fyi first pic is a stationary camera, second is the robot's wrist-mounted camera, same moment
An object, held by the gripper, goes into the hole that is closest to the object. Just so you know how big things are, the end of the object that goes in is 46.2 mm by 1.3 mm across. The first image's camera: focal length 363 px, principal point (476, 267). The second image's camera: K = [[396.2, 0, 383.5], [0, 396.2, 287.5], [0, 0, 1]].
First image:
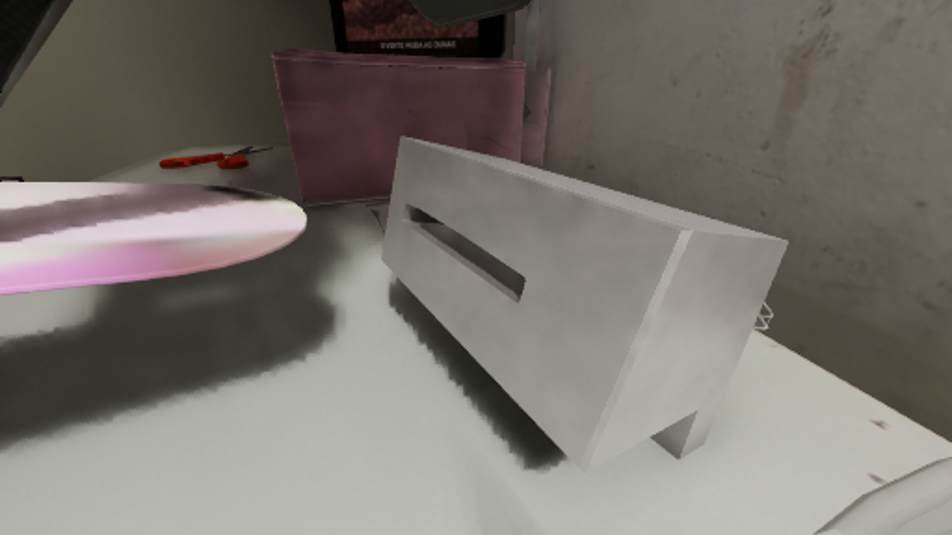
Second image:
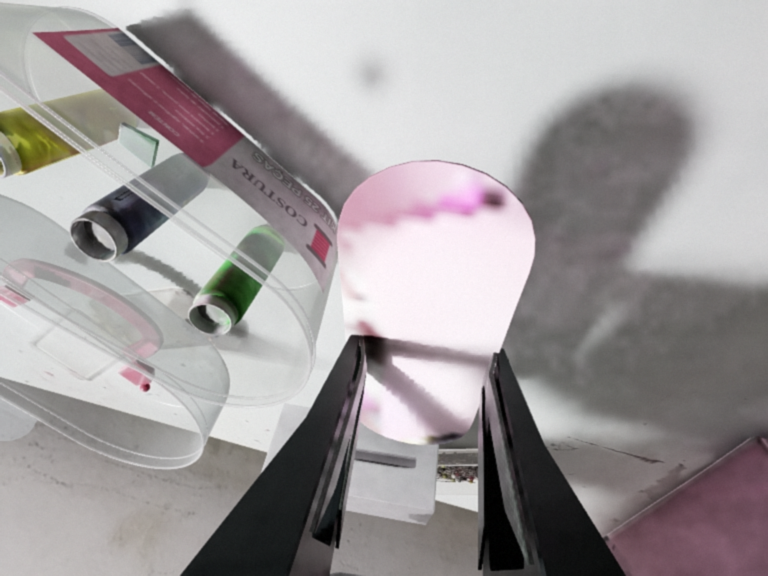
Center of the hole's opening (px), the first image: (449, 240)
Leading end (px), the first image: (304, 213)
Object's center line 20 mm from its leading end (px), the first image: (190, 217)
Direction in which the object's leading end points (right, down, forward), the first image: [0.81, -0.13, 0.57]
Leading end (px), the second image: (406, 441)
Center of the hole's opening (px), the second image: (364, 455)
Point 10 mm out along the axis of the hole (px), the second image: (364, 449)
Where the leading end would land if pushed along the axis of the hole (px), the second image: (402, 459)
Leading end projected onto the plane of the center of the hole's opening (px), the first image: (413, 220)
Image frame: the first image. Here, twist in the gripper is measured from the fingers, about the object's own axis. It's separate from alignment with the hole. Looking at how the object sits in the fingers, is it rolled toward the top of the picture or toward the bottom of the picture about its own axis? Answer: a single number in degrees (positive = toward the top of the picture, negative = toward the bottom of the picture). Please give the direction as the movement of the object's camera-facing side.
-3
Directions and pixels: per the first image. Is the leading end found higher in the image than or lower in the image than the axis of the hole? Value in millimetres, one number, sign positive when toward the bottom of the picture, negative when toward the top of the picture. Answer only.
-4
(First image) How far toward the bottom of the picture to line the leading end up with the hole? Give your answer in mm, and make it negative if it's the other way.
4
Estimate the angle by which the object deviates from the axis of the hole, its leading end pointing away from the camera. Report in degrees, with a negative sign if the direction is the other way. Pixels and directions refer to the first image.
-1
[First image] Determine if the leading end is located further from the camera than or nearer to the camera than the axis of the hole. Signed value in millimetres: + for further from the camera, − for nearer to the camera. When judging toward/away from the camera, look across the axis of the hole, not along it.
19
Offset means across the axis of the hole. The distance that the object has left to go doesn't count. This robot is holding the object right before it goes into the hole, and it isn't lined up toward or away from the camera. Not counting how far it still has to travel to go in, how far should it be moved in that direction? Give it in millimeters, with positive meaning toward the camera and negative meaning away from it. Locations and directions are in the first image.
+19 mm
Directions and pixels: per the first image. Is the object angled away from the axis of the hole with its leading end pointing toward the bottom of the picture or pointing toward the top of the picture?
Up
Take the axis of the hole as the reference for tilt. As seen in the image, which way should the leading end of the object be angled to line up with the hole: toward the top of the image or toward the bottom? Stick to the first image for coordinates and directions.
bottom
